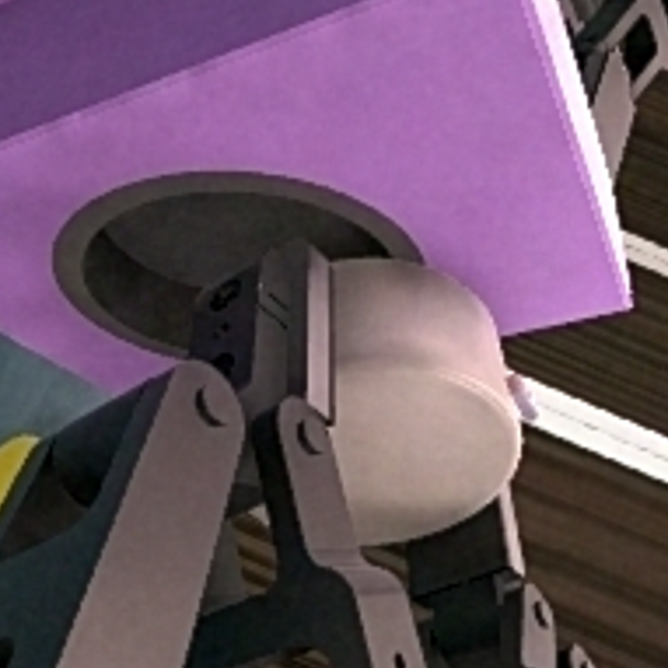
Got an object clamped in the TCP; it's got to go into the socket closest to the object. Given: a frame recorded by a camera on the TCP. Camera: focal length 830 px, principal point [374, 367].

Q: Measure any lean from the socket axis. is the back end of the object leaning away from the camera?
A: no
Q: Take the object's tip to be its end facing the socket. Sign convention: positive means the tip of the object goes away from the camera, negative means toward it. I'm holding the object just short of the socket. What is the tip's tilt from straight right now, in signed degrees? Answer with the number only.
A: 17
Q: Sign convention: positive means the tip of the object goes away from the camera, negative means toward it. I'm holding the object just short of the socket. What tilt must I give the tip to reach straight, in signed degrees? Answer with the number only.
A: -17
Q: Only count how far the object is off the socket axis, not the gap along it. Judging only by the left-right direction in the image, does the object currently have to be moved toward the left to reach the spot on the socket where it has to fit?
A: Yes
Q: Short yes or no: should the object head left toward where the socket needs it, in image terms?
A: Yes
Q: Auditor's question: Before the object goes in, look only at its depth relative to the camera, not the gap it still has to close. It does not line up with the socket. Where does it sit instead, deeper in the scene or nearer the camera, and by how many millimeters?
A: Deeper in the scene, 13.9 mm
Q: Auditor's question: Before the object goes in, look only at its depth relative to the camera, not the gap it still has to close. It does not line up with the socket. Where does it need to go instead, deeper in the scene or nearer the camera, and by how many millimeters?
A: Nearer the camera, 13.9 mm
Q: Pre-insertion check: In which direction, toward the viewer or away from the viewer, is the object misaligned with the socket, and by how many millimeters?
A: Away from the viewer, 13.9 mm
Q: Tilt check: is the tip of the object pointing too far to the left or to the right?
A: left
